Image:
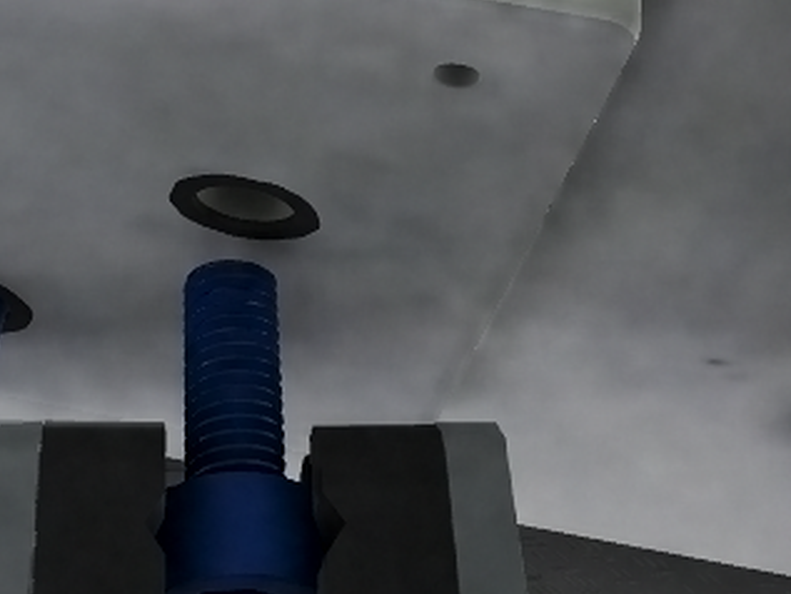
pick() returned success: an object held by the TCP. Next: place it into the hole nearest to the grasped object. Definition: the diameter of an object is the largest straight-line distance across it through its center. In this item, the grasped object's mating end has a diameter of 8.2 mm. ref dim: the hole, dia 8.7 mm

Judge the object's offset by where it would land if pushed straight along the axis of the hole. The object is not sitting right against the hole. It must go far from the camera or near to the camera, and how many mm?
Near to the camera, by 7.7 mm.
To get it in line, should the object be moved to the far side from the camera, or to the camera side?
To the camera side, 7.7 mm.
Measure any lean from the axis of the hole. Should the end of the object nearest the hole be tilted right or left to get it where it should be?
right
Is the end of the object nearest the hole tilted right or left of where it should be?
left
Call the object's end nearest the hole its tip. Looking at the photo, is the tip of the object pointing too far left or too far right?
It's pointing too far left.
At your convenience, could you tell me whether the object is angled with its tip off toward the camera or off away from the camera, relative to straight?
Away
